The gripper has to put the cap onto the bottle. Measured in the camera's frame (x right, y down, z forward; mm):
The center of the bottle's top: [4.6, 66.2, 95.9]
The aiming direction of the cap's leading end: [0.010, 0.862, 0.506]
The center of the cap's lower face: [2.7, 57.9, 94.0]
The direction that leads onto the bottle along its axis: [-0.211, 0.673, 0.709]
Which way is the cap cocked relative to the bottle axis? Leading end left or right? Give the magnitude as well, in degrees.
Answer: right, 12 deg
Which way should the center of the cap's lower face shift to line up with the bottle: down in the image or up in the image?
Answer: down
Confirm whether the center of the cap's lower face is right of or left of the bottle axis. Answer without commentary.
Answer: left
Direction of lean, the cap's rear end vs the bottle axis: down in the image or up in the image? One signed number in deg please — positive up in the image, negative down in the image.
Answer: 16
